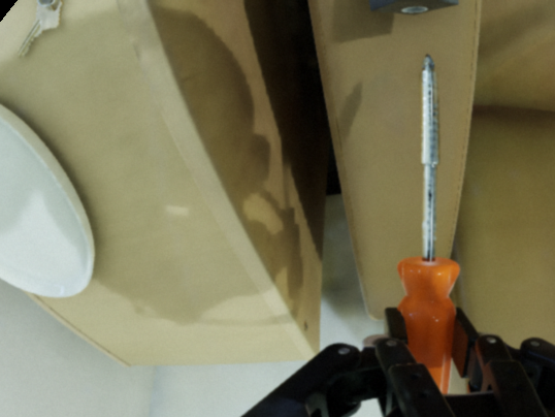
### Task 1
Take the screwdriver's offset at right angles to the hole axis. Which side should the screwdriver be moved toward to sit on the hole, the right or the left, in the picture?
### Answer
left
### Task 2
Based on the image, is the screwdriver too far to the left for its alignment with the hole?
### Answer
No
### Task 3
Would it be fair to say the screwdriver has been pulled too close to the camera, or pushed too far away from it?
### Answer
pulled
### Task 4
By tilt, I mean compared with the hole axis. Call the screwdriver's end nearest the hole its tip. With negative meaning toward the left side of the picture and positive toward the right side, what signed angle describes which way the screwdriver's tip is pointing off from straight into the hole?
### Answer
+3°
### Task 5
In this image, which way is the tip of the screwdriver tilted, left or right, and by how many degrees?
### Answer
Right, 3 degrees
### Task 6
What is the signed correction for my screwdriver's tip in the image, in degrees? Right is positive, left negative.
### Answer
-3°
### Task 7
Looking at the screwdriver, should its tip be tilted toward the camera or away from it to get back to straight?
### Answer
toward
